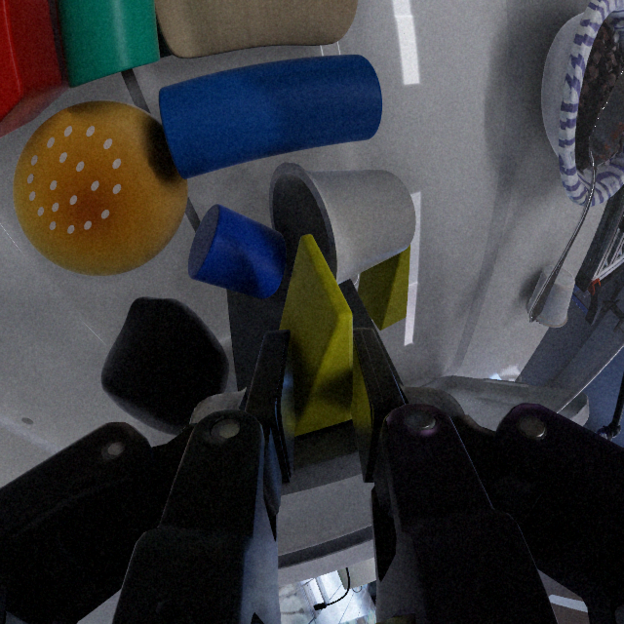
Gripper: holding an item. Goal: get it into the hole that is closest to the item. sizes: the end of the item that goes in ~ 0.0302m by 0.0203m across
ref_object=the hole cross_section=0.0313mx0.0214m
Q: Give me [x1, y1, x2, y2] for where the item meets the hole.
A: [160, 250, 440, 530]
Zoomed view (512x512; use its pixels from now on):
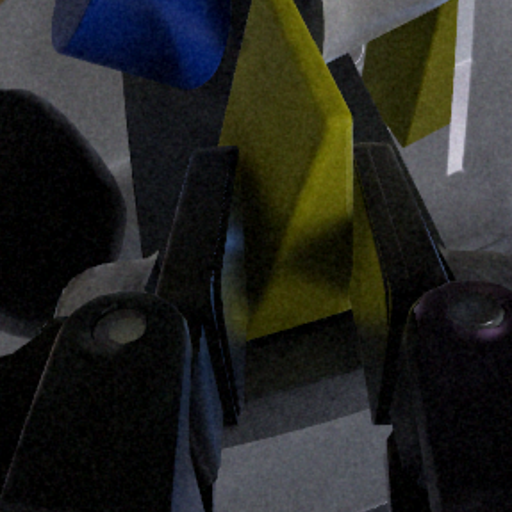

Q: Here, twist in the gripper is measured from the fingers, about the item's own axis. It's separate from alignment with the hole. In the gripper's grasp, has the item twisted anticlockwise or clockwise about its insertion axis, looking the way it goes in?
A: Anticlockwise

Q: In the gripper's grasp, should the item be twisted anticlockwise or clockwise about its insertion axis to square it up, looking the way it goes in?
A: Clockwise

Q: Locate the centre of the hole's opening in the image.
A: [288, 254]

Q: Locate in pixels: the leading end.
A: [273, 253]

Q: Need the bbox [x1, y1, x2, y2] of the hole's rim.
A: [214, 171, 374, 350]

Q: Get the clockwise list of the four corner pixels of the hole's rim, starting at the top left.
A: [214, 201], [320, 171], [374, 313], [250, 350]

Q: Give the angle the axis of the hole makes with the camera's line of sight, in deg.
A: 28°

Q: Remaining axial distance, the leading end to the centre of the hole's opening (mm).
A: 2 mm

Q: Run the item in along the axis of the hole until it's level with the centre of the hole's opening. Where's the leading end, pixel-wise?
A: [274, 257]

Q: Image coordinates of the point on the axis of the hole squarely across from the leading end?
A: [287, 250]
